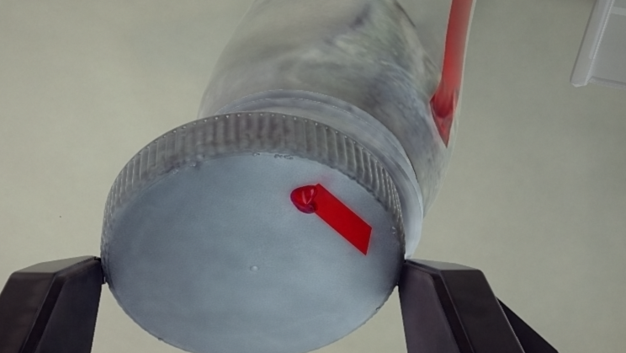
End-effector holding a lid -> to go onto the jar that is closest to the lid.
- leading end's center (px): (253, 228)
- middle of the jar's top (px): (295, 214)
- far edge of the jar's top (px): (266, 288)
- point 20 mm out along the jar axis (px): (267, 293)
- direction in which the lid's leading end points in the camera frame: [-0.03, -0.62, 0.78]
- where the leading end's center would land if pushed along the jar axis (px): (269, 187)
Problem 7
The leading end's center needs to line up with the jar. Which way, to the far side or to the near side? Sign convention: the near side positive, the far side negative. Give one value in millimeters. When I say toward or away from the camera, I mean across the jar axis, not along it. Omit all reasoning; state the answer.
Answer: -3.8
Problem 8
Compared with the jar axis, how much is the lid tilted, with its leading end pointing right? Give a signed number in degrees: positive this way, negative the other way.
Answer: -16
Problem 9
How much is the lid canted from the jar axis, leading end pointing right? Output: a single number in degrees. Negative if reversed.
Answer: -16
